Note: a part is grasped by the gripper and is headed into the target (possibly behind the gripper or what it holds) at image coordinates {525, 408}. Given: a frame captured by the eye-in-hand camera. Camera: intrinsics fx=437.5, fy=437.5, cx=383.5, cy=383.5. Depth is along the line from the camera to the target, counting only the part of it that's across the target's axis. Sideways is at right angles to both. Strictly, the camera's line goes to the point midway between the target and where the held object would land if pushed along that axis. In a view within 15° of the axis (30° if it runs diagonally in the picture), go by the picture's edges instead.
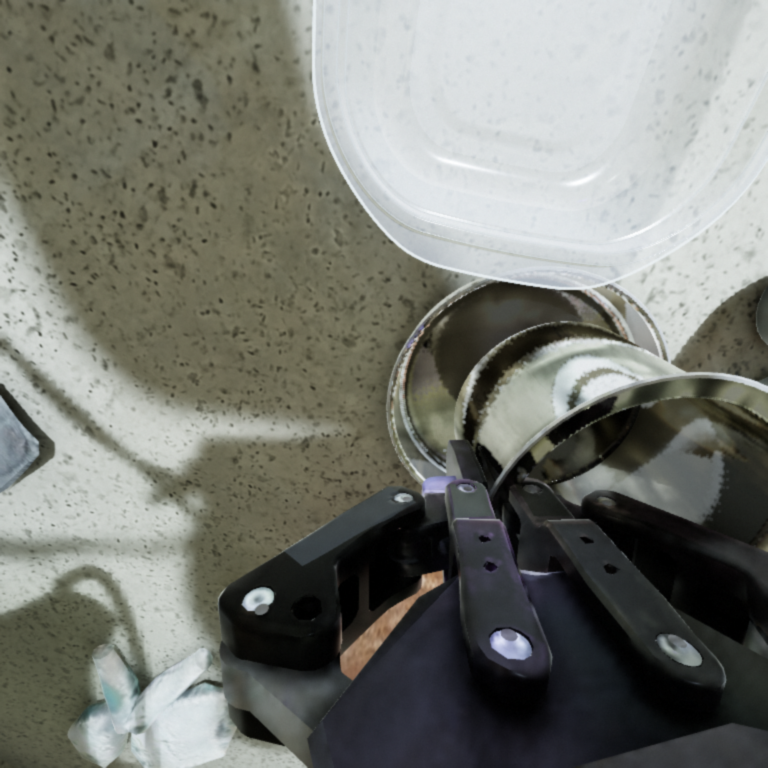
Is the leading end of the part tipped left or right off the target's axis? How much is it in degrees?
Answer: 3.0° left
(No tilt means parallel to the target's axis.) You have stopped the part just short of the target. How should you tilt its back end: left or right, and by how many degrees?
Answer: Left, 3.0°
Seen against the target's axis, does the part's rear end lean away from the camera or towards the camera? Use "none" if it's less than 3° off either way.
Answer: none
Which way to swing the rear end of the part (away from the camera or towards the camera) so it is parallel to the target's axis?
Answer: towards
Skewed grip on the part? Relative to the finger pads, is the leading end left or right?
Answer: left
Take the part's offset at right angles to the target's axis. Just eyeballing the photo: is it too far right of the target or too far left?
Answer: It's too far right.
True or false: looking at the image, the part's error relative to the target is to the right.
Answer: True
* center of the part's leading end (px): x=546, y=409
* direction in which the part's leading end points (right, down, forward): [-0.05, -0.43, 0.90]
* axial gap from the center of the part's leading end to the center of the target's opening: 8 mm
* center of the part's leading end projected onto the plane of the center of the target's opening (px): x=540, y=401
